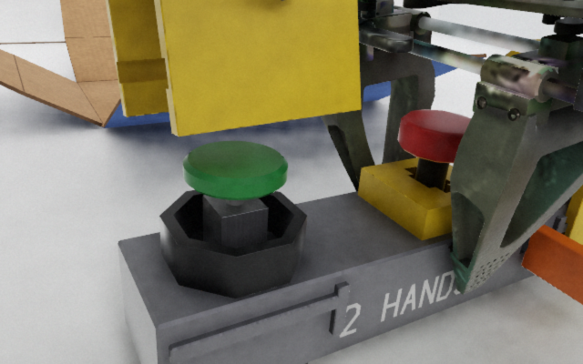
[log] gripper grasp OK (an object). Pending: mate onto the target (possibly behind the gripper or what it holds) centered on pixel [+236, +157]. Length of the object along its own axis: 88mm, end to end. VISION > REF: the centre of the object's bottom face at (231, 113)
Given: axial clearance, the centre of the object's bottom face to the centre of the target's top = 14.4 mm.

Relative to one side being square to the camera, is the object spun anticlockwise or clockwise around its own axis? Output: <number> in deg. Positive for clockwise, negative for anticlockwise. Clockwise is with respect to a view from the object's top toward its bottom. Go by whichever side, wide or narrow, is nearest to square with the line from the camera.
-22
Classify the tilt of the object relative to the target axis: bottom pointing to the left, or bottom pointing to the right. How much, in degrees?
Right, 7 degrees
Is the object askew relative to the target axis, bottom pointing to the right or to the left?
Right
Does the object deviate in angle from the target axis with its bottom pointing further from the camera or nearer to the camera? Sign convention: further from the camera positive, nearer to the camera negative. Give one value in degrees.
-11
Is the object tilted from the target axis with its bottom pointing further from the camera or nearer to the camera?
Nearer
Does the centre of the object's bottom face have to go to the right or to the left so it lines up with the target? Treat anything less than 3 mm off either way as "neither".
neither
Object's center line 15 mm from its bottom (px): (226, 60)
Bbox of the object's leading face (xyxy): [123, 98, 361, 137]
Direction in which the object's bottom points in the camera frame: [0.07, 0.96, 0.26]
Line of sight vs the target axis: 67 degrees
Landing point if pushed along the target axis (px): (230, 158)
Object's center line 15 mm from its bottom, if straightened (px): (232, 61)
